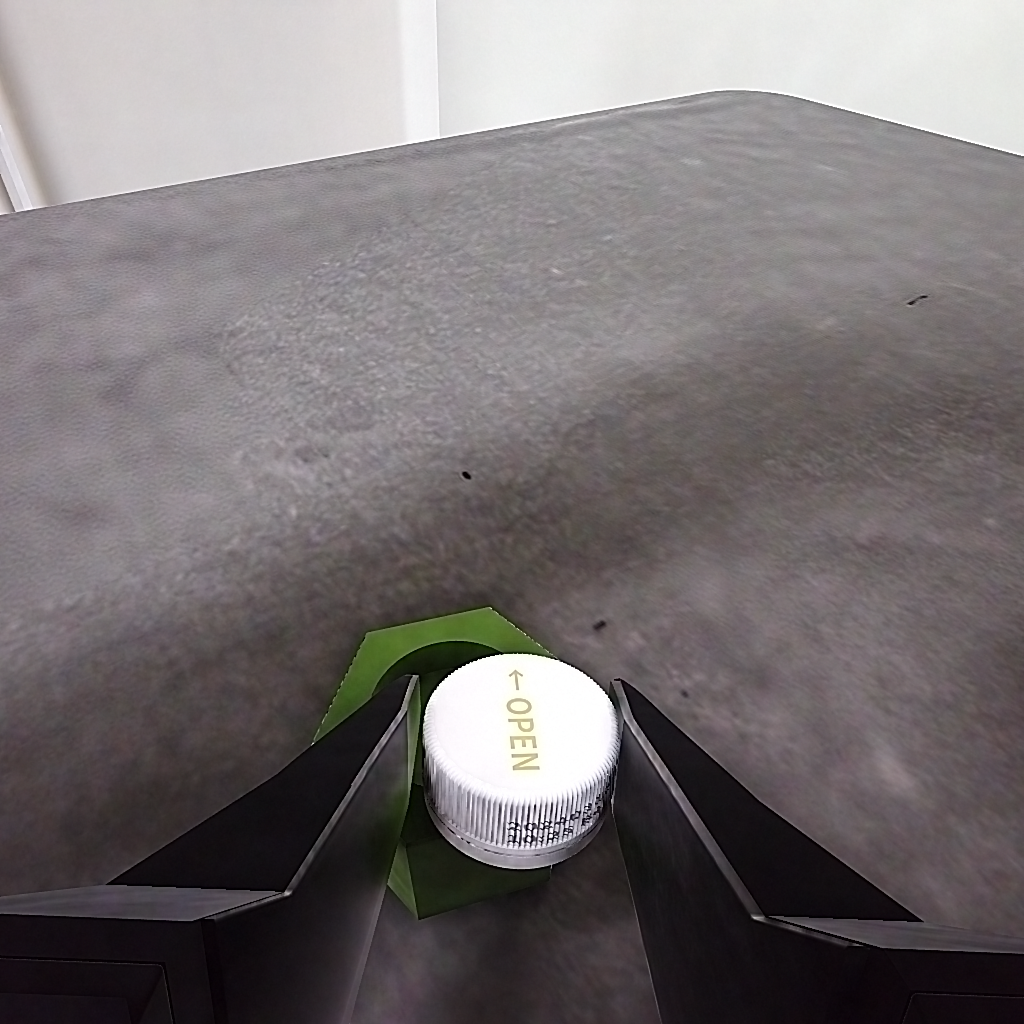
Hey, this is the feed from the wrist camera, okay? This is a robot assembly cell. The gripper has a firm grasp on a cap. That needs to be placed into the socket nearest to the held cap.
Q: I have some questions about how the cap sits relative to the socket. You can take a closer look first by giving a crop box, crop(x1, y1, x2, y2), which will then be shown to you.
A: crop(280, 380, 890, 990)
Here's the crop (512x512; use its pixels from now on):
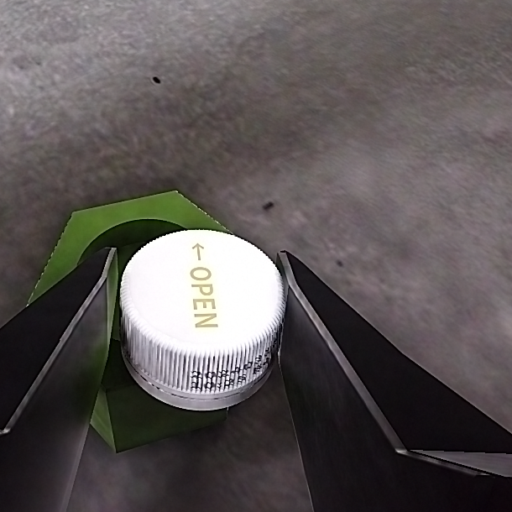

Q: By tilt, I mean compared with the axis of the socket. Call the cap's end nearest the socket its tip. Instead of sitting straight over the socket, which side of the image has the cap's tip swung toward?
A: Left

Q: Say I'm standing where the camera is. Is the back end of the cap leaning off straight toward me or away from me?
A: Away

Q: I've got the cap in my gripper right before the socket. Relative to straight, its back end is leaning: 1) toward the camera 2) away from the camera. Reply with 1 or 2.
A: 2

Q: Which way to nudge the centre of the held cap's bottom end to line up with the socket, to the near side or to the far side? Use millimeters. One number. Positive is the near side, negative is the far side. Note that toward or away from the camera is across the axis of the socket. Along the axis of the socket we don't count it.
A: -18

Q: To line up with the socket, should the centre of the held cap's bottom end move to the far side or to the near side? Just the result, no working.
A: Far side
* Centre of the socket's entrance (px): (145, 276)
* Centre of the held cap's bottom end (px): (198, 338)
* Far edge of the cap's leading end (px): (194, 280)
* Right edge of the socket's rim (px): (216, 274)
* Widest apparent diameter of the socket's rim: 144 px
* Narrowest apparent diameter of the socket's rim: 124 px
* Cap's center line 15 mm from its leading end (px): (203, 283)
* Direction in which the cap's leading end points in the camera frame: [-0.06, 0.86, 0.51]
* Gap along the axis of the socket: 6 mm
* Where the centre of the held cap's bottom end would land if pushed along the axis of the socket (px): (198, 353)
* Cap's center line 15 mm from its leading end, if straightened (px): (200, 296)
